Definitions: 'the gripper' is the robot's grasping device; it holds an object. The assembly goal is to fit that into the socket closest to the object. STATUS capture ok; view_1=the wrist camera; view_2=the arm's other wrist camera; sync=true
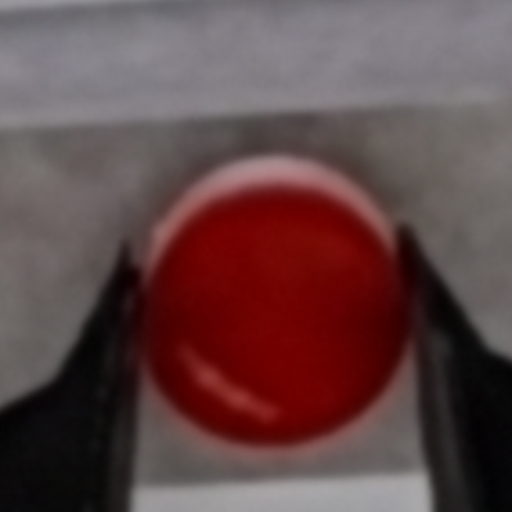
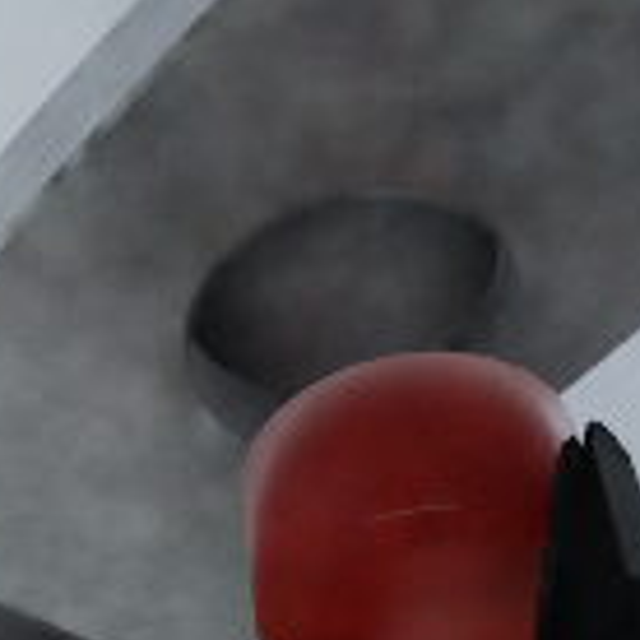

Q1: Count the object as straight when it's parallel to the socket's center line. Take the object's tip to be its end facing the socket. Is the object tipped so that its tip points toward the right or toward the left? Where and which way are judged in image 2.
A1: Its tip points toward the right.
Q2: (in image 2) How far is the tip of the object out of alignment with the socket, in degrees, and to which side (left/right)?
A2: 5 degrees, right
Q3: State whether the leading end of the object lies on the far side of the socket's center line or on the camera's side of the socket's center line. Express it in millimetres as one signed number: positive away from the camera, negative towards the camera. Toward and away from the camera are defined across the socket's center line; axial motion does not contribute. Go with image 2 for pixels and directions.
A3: 6.3
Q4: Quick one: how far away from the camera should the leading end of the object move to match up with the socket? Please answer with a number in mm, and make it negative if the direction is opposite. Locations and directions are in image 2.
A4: -6.3
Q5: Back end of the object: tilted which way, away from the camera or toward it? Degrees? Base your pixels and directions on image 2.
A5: Away from the camera, 3°
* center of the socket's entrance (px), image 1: (267, 272)
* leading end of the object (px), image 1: (273, 272)
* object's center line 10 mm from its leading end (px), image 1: (275, 307)
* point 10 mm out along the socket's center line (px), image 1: (261, 304)
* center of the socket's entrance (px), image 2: (357, 334)
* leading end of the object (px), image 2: (411, 473)
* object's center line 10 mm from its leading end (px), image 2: (428, 560)
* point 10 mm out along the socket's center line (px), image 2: (377, 404)
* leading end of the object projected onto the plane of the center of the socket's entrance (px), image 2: (382, 377)
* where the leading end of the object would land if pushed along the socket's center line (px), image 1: (280, 231)
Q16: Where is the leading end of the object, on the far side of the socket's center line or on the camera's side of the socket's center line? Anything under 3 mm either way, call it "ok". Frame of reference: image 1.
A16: camera's side
